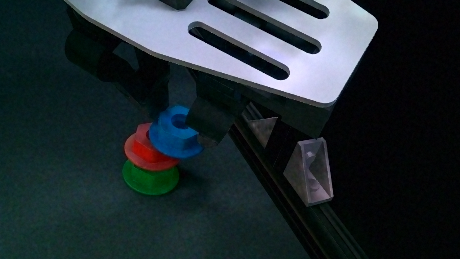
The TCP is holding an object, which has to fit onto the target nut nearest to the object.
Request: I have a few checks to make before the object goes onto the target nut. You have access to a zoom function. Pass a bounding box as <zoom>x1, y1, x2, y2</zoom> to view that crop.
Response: <zoom>110, 70, 250, 210</zoom>
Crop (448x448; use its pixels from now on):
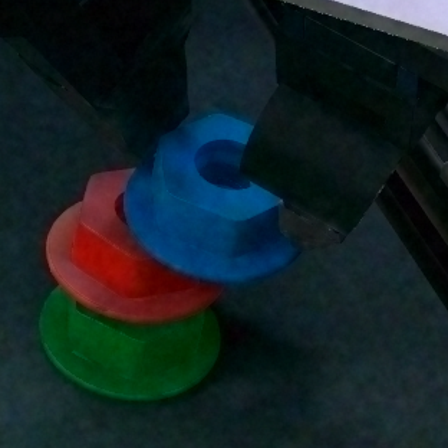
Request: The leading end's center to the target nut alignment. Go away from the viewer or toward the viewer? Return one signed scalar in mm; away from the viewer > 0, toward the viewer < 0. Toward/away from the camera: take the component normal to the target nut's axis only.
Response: 2
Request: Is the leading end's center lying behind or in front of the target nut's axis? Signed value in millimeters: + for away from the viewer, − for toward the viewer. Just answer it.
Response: -2
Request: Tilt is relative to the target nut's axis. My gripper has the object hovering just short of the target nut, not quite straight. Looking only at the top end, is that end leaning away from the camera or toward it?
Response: Toward the camera.
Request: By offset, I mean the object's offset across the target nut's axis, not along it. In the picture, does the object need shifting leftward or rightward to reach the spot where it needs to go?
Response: It needs shifting leftward.
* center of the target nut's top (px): (148, 209)
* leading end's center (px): (217, 213)
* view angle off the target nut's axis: 48°
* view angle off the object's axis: 44°
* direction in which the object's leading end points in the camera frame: [-0.23, 0.69, 0.69]
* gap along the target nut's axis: 4 mm
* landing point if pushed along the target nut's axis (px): (213, 229)
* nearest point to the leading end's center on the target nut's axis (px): (151, 192)
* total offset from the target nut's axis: 13 mm
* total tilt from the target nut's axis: 4°
